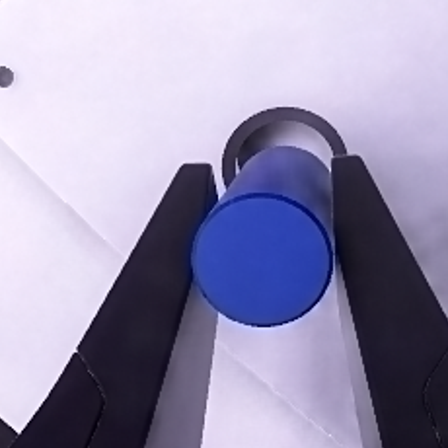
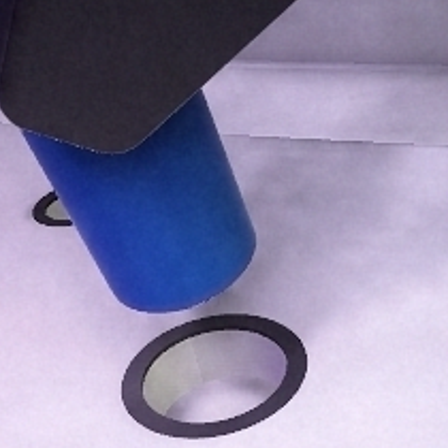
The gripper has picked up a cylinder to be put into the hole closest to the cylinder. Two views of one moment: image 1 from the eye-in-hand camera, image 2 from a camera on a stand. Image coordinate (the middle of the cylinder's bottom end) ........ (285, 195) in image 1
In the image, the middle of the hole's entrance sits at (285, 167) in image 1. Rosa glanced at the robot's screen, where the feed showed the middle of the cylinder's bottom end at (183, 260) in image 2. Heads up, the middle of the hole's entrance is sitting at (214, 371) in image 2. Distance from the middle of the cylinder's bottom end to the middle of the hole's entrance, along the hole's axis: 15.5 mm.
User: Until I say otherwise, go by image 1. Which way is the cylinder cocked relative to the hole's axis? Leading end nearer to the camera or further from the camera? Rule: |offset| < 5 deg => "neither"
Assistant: Further
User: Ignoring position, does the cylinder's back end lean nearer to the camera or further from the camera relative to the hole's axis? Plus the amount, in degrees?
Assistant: 9.2 deg nearer
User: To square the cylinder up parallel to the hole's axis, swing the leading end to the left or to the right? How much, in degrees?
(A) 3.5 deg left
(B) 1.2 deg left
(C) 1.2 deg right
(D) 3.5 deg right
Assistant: A
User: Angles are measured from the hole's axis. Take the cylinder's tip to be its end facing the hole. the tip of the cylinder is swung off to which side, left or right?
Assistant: right
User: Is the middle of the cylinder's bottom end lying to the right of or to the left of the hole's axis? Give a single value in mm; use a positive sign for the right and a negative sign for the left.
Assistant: -0.3
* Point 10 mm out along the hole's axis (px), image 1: (286, 185)
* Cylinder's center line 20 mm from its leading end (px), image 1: (277, 217)
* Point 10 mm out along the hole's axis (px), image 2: (194, 301)
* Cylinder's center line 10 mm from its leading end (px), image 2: (146, 181)
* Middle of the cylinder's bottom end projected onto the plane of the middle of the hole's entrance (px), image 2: (214, 373)
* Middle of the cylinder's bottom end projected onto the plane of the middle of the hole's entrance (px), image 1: (283, 167)
